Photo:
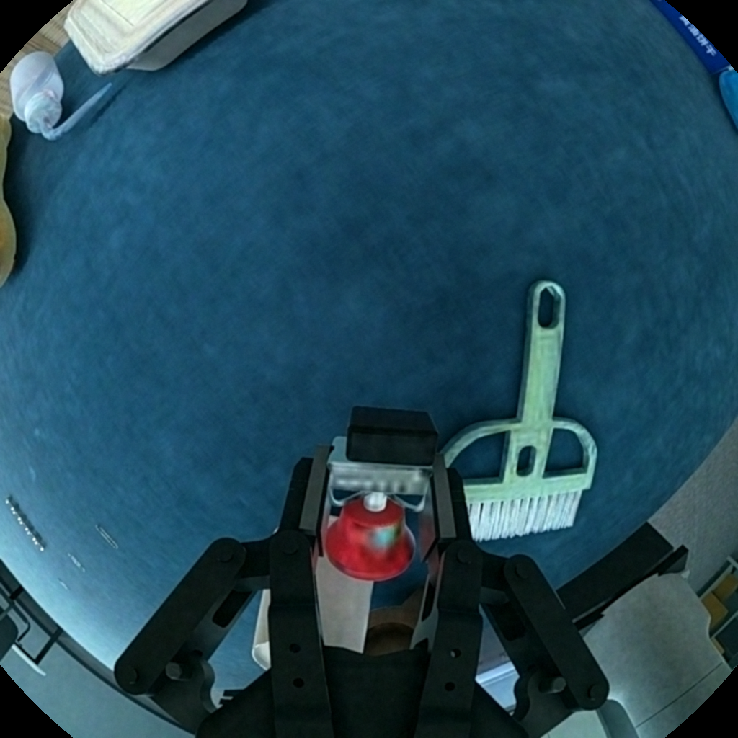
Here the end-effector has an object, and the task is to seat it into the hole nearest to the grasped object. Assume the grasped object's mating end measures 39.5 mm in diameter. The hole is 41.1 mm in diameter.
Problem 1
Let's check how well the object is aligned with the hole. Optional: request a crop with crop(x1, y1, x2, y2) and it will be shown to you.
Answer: crop(180, 358, 560, 738)
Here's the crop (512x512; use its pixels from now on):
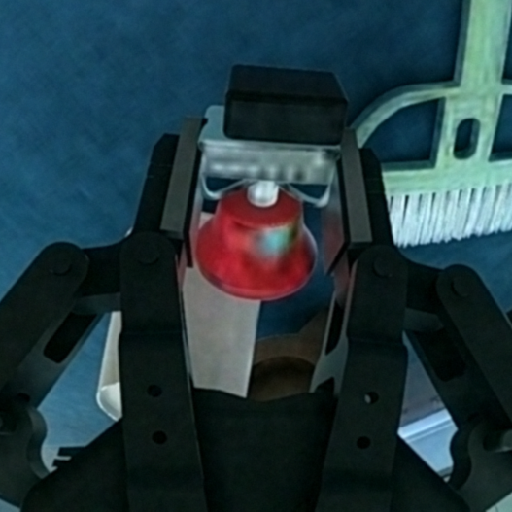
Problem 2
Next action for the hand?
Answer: Tilt the object's tail end 16° to the left and 5° away from the viewer, pivoting on its leading end. Move the object 7.9 mm to the left and 2.4 mm away from the viewer. Then guide it straight in.
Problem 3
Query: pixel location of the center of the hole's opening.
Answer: (279, 389)
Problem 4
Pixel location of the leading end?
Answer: (254, 258)
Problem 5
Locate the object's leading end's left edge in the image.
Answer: (194, 264)
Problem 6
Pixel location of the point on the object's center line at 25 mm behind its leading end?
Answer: (261, 201)
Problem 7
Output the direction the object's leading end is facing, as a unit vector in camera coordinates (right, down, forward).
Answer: [-0.09, 0.97, 0.23]
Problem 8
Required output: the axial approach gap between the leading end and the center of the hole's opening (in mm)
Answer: 94.0
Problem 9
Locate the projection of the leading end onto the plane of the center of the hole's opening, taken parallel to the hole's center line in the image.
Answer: (297, 388)
